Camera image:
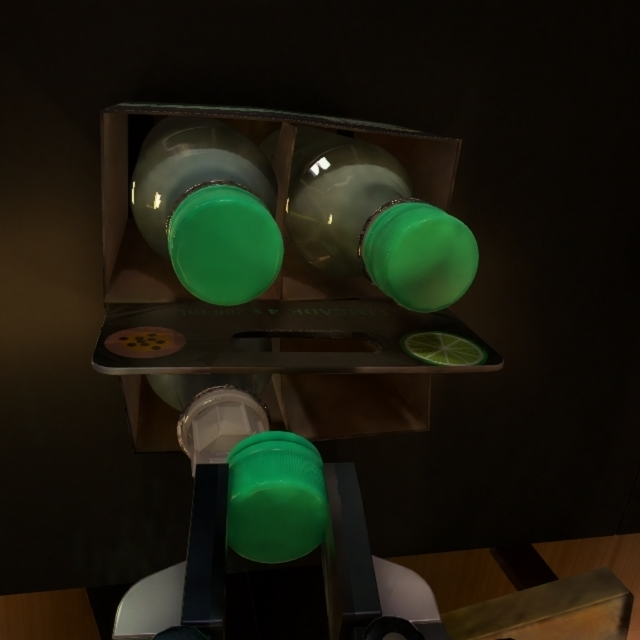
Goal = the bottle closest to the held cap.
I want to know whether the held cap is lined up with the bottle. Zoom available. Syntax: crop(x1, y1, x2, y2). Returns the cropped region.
crop(140, 330, 430, 620)
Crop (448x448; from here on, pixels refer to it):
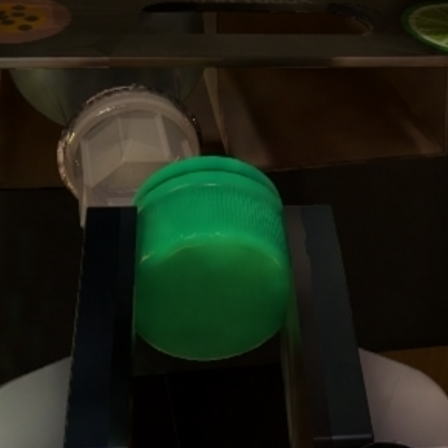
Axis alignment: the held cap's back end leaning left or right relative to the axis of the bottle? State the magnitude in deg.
left, 8°
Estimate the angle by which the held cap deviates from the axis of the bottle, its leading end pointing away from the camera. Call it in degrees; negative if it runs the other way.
-4
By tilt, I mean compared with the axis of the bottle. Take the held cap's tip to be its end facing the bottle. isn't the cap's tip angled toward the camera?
yes
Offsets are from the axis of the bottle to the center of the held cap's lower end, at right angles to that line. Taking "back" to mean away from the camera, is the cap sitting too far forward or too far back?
too far forward
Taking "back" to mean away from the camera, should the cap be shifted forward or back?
back
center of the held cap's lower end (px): (205, 217)
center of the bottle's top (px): (141, 204)
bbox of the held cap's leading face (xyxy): [127, 155, 282, 274]
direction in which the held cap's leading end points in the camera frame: [-0.12, -0.45, 0.88]
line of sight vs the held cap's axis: 42°
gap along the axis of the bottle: 9.1 mm
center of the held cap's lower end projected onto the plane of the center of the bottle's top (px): (196, 185)
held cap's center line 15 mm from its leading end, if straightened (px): (223, 277)
